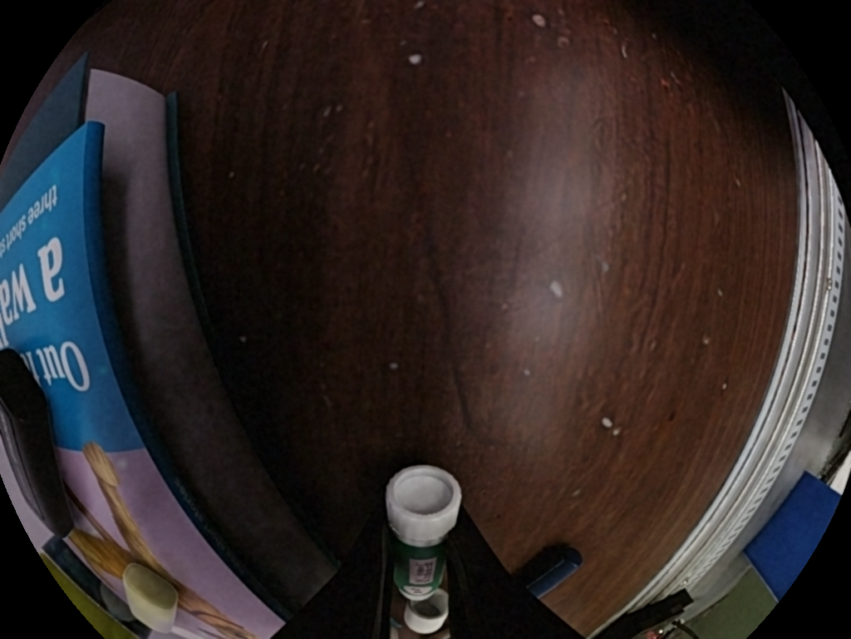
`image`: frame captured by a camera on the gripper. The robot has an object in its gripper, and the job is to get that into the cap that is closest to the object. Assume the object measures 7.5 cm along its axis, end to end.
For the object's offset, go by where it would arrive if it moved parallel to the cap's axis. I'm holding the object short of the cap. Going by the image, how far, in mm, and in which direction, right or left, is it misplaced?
7.3 mm, left

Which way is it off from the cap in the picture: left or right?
Left

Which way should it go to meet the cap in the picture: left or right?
Right

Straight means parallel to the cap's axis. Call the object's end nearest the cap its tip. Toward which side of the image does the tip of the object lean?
Right

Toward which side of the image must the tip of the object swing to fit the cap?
Left

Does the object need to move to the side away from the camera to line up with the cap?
No

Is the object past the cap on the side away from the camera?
Yes

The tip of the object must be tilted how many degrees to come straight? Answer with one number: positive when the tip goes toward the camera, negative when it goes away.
+9.6°

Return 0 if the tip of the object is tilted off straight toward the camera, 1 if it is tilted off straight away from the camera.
1
